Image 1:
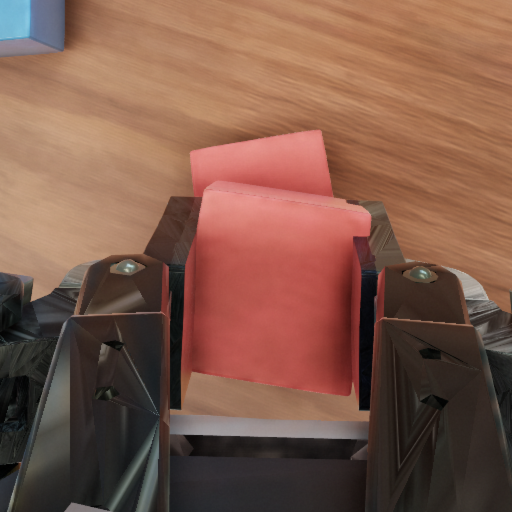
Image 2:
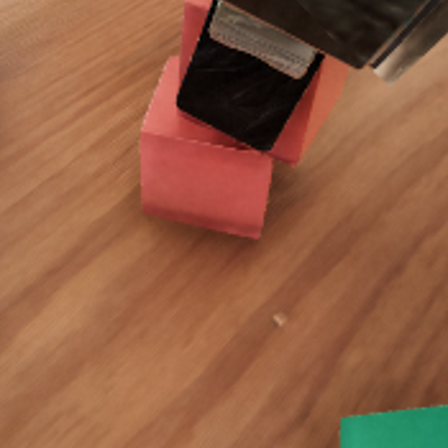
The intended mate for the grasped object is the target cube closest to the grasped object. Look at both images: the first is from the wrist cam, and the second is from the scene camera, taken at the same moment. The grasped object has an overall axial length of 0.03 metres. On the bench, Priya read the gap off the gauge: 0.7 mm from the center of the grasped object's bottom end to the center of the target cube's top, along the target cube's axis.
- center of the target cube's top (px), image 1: (265, 212)
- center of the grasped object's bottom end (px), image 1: (275, 263)
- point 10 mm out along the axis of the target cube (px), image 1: (264, 216)
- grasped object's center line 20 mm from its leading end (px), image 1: (275, 281)
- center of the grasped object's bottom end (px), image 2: (260, 104)
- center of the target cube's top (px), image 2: (217, 100)
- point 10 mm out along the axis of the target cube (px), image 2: (221, 66)
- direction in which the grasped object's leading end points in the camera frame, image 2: [-0.05, 0.77, 0.64]
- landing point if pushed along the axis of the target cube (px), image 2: (260, 106)
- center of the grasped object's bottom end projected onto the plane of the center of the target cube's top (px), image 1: (275, 262)
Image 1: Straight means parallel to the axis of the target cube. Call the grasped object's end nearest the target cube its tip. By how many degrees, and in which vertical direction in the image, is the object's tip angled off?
2° up
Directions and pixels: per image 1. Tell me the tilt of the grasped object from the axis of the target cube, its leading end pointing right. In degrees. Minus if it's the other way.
-1
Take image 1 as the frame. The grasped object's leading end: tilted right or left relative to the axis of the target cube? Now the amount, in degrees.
1° left
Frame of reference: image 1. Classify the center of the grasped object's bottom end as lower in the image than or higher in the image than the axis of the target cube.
lower
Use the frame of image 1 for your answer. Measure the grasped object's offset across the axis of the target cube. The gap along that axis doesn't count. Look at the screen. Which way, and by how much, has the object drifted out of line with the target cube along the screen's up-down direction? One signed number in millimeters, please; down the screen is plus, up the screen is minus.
+9.6 mm
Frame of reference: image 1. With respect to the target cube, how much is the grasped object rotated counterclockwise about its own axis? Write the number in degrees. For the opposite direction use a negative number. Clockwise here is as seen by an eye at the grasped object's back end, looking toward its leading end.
-18
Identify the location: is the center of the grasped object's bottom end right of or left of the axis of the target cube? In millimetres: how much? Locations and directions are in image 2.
9.8 mm right
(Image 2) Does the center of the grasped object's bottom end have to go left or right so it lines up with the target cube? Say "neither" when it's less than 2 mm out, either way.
left
